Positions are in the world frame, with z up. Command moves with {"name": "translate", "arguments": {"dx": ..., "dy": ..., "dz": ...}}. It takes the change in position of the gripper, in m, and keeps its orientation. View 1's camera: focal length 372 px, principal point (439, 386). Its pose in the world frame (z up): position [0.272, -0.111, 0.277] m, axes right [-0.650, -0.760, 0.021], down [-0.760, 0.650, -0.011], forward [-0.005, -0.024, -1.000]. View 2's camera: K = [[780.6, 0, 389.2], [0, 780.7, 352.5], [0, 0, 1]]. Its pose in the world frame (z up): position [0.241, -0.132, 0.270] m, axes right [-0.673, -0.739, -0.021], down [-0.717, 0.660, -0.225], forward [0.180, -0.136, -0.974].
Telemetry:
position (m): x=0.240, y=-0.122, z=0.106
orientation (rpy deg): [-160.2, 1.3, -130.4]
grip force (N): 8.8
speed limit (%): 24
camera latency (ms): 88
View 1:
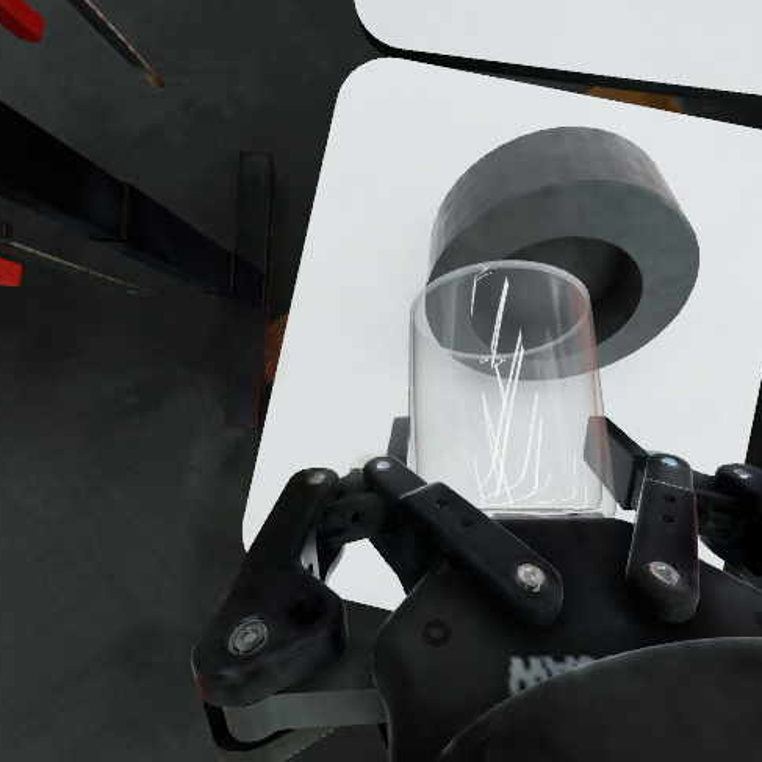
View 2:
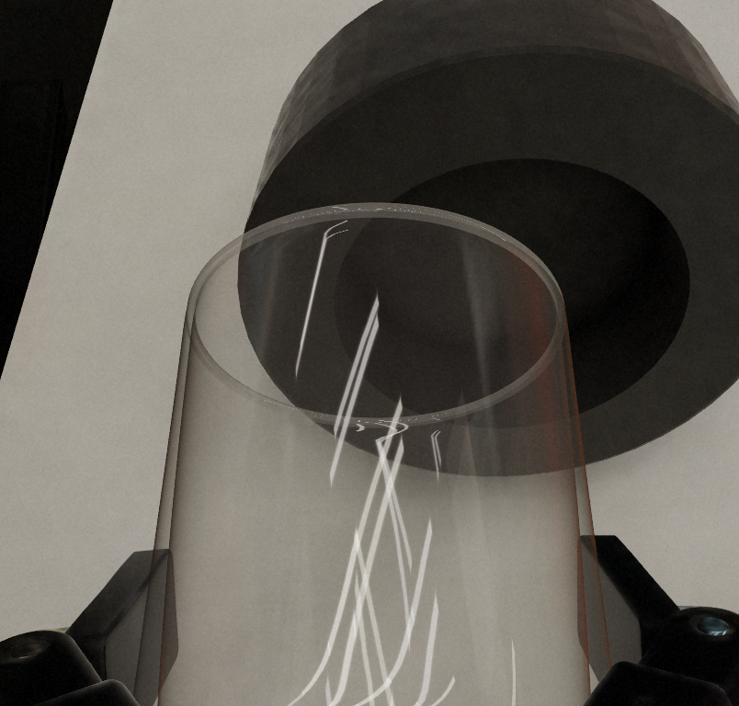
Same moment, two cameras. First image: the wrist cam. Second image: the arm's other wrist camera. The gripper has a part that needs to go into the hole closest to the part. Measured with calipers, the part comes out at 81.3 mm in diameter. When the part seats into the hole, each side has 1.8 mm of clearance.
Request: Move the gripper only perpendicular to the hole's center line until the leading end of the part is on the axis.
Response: {"name": "translate", "arguments": {"dx": -0.025, "dy": -0.019, "dz": -0.008}}
